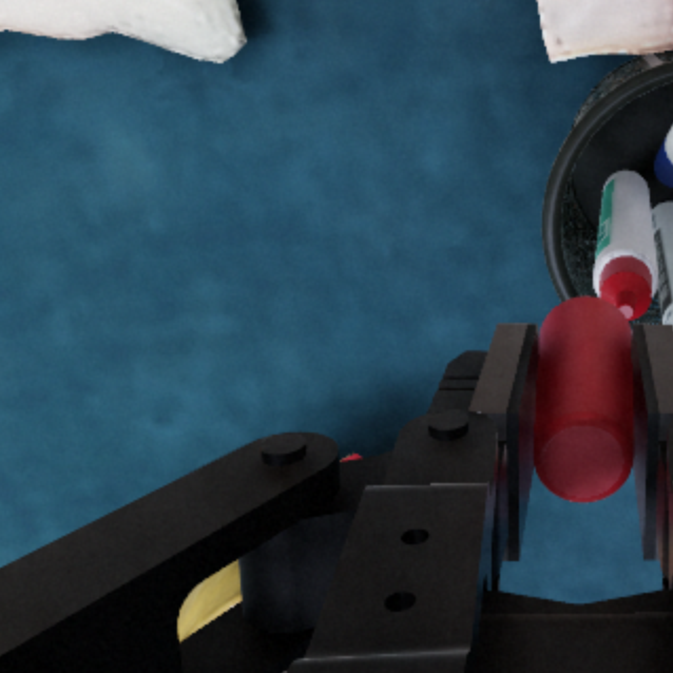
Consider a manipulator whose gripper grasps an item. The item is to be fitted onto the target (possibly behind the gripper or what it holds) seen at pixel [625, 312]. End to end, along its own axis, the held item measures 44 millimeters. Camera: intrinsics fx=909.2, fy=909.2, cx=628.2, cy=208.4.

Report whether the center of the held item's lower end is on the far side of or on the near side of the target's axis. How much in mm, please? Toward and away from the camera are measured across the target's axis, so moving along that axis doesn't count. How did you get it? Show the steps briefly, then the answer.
Leading end at [585, 339], target at [625, 312]
Gap along the axis ≈ 33.0 mm
Pushed straight on, it lands at [586, 284]
Its miss has a component of 29.8 px to the near side
Scale that way ≈ 4.24 px/mm
Offset = 29.8 / 4.24 = 7.0 mm
Answer: Near side, 7.0 mm

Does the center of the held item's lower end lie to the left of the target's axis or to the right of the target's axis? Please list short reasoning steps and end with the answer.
Leading end at [585, 339], target at [625, 312]
Gap along the axis ≈ 33.0 mm
Pushed straight on, it lands at [586, 284]
Its miss has a component of 37.6 px left
Scale that way ≈ 4.47 px/mm
Offset = 37.6 / 4.47 = 8.4 mm
Answer: Left

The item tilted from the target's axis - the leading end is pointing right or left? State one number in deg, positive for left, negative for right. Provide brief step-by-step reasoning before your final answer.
Leading end at [585, 339]
30 mm back along its center line: [584, 415]
If it were straight, that would be at [584, 412]
The difference has a component of 0.2 px left
At about 6.44 px/mm, that's 0.2 / 6.44 = 0.0 mm
Its rear end leans asin(0.0 / 30) = 0° that way
Answer: 0
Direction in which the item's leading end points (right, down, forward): [-0.04, -0.26, 0.97]
